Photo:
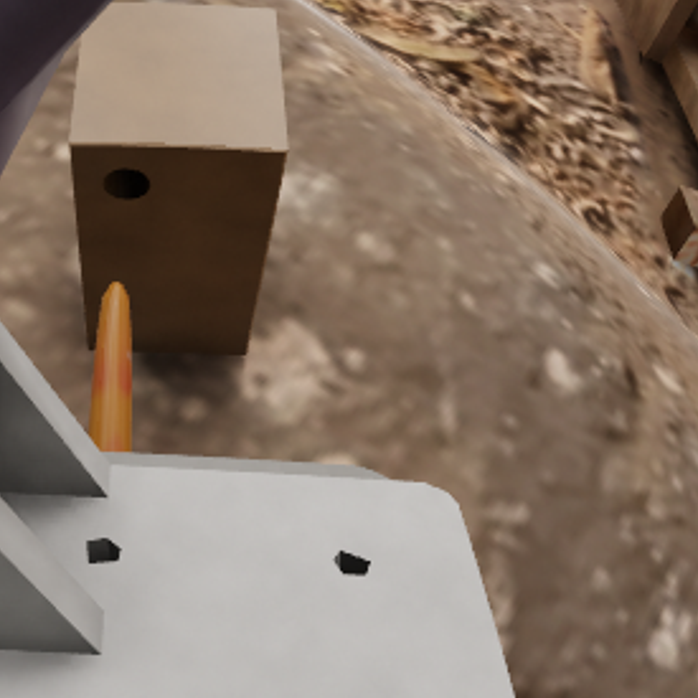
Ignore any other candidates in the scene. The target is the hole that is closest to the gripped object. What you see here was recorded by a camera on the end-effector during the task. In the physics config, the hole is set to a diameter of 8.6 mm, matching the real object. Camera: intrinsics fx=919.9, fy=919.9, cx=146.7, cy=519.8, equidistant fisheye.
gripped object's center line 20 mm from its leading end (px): (111, 395)

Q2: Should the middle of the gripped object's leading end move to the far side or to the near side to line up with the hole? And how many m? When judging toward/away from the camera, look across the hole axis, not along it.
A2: near side, 0.0021 m
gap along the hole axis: 0.0212 m
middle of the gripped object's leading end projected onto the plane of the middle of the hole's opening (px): (121, 191)
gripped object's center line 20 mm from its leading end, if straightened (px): (110, 387)

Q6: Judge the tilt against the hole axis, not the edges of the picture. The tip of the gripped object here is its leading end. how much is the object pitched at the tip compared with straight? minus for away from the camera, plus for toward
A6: +9°
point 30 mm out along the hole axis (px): (118, 321)
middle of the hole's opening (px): (126, 184)
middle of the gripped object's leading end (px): (116, 284)
